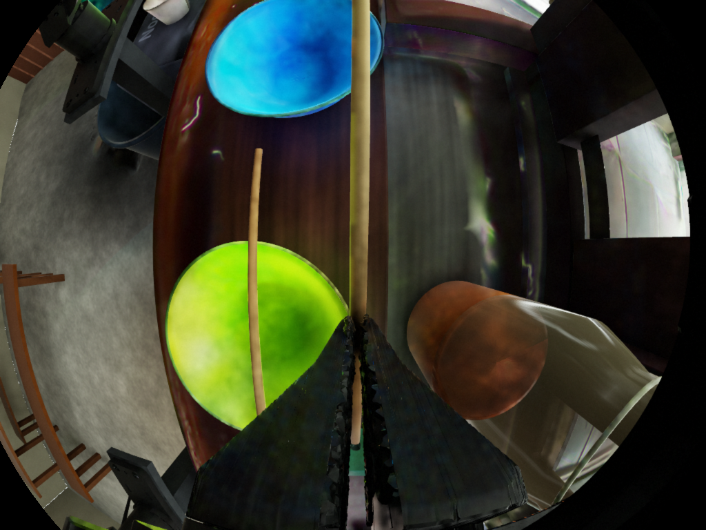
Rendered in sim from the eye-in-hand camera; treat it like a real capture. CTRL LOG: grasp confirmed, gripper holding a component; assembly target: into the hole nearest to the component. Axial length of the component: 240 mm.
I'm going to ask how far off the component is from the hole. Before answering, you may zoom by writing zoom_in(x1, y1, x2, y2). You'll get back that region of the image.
zoom_in(310, 400, 410, 500)
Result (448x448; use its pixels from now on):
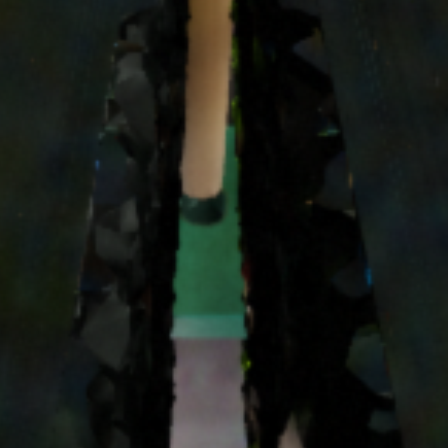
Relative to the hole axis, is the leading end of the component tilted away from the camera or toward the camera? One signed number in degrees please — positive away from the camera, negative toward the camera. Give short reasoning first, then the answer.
Leading end at (200, 179)
50 mm back along its center line: (204, 25)
If it were straight, that would be at (203, 23)
The difference has a component of 2.5 px toward the camera
At about 7.16 px/mm, that's 2.5 / 7.16 = 0.3 mm
Its tail end leans asin(0.3 / 50) = 0° that way
So: 0
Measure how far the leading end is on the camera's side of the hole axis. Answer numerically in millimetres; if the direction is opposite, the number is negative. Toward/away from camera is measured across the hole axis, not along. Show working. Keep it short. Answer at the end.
Leading end at (200, 179), hole at (203, 204)
Gap along the axis ≈ 21.1 mm
Pushed straight in, it lands at (200, 225)
Its miss has a component of 20.7 px toward the camera
Scale that way ≈ 5.34 px/mm
Offset = 20.7 / 5.34 = 3.9 mm
So: +3.9
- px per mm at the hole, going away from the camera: 5.3
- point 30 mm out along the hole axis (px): (205, 134)
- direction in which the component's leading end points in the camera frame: [0.00, 0.86, 0.52]
